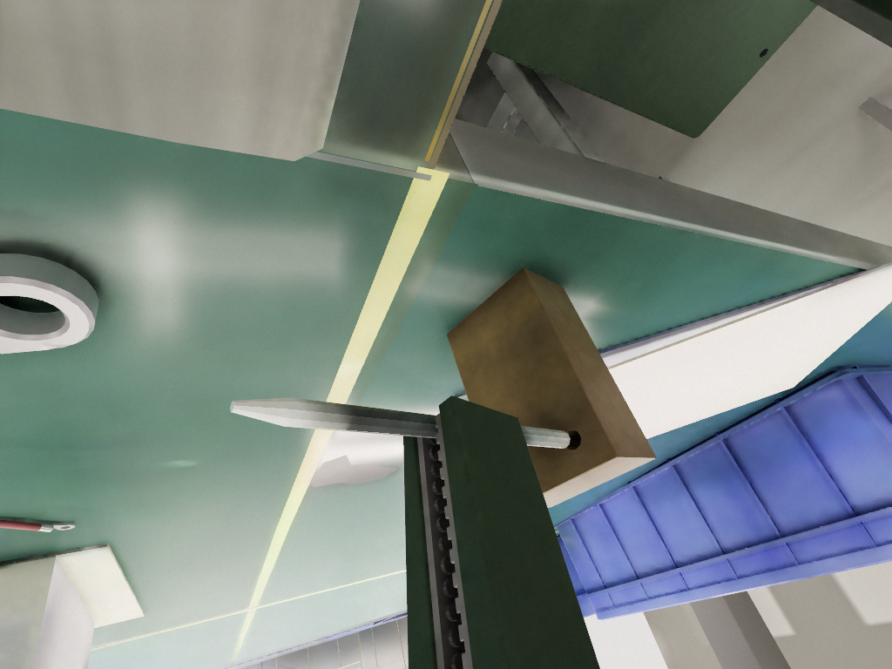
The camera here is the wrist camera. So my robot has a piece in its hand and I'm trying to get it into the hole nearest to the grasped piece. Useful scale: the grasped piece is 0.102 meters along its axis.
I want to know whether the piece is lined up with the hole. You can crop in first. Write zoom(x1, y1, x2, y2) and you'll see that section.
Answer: zoom(510, 400, 610, 500)
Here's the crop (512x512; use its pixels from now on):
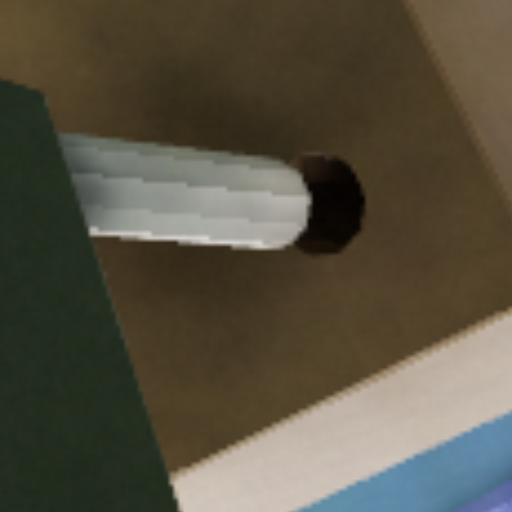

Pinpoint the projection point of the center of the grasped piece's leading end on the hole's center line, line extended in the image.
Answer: (311, 202)

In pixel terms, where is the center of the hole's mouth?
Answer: (318, 203)

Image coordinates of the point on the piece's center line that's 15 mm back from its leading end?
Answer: (135, 189)

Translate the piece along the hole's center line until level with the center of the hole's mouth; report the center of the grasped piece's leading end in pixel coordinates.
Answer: (287, 204)

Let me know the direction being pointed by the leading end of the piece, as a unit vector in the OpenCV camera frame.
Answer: [0.74, 0.21, 0.64]

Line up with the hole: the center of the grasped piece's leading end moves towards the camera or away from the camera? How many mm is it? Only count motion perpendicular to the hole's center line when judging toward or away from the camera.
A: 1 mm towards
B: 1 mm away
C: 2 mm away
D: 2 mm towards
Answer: D

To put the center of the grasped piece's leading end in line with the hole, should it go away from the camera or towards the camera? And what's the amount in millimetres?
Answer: Towards, 2 mm

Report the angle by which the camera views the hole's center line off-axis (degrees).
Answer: 30.6 deg

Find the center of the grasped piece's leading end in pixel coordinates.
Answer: (281, 204)

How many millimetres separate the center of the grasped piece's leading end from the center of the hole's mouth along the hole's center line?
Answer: 1 mm
